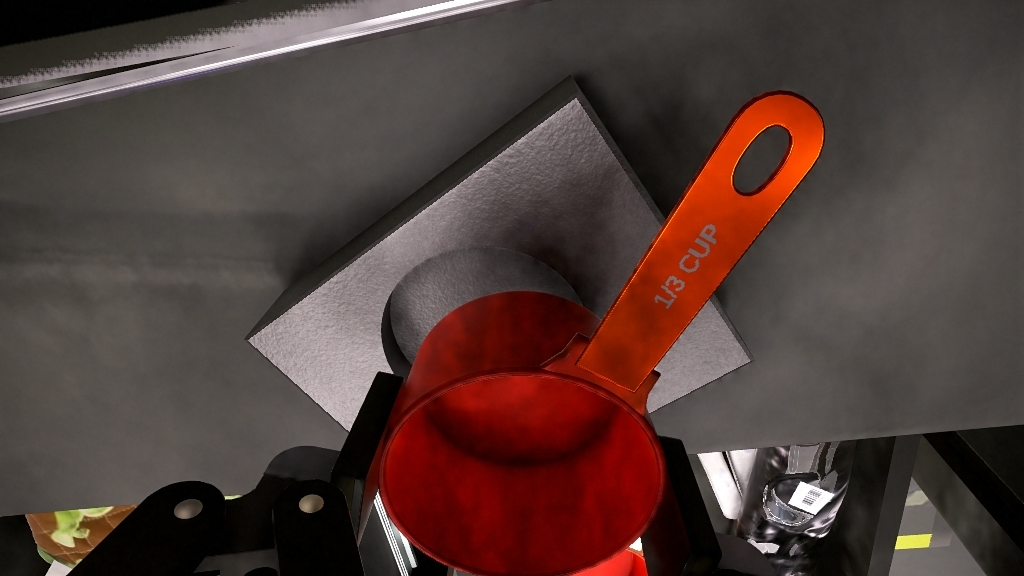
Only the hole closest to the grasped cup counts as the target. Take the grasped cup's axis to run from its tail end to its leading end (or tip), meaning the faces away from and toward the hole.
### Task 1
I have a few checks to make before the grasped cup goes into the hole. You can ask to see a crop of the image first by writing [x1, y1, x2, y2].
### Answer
[250, 106, 720, 576]
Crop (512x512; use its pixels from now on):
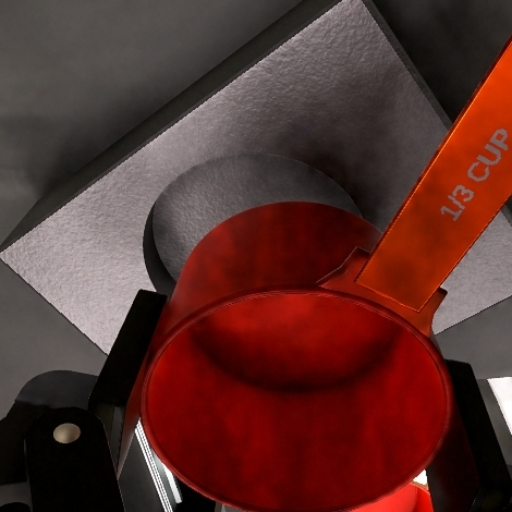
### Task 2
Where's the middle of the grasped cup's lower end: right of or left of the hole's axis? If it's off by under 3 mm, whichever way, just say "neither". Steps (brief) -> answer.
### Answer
Leading end at (295, 300), hole at (256, 257)
Gap along the axis ≈ 15.6 mm
Pushed straight in, it lands at (296, 266)
Its miss has a component of 40.5 px right
Scale that way ≈ 3.53 px/mm
Offset = 40.5 / 3.53 = 11.5 mm
Answer: Right
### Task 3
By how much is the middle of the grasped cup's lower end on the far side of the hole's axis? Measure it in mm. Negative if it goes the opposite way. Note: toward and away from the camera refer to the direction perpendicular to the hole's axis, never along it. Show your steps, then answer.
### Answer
Leading end at (295, 300), hole at (256, 257)
Gap along the axis ≈ 15.6 mm
Pushed straight in, it lands at (296, 266)
Its miss has a component of 6.4 px farther from the camera
Scale that way ≈ 2.96 px/mm
Offset = 6.4 / 2.96 = 2.2 mm
Answer: 2.2
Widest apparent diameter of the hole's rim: 228 px
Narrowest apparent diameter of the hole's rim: 192 px
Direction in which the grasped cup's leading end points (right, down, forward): [0.01, -0.46, 0.89]
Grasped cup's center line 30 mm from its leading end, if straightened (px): (292, 383)
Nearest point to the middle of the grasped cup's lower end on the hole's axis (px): (252, 290)
